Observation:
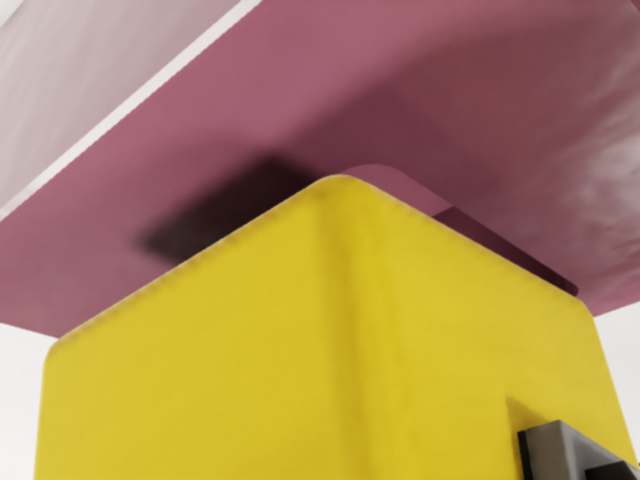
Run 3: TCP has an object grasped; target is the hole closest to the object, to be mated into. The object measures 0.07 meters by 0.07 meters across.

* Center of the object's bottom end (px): (322, 314)
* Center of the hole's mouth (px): (349, 304)
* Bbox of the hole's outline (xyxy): [100, 153, 589, 388]
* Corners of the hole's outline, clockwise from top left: (100, 315), (372, 153), (589, 294), (337, 388)
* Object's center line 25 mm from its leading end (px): (338, 459)
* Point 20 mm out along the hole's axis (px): (358, 397)
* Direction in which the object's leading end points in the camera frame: [-0.10, -0.87, 0.49]
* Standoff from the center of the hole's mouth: 12.2 mm
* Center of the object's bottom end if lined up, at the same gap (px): (354, 359)
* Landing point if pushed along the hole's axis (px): (318, 253)
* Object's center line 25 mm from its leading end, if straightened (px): (332, 459)

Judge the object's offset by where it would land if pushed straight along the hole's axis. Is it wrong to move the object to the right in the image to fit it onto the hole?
No

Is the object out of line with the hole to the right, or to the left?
left

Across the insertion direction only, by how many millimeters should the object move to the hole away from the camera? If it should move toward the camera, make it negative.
+22.5 mm

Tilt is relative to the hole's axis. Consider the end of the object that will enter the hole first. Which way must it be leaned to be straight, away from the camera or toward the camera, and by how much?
Away from the camera, 2°

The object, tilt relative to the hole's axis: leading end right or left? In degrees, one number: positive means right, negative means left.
-2

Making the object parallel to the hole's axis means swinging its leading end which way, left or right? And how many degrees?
Right, 2°
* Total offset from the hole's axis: 23.1 mm
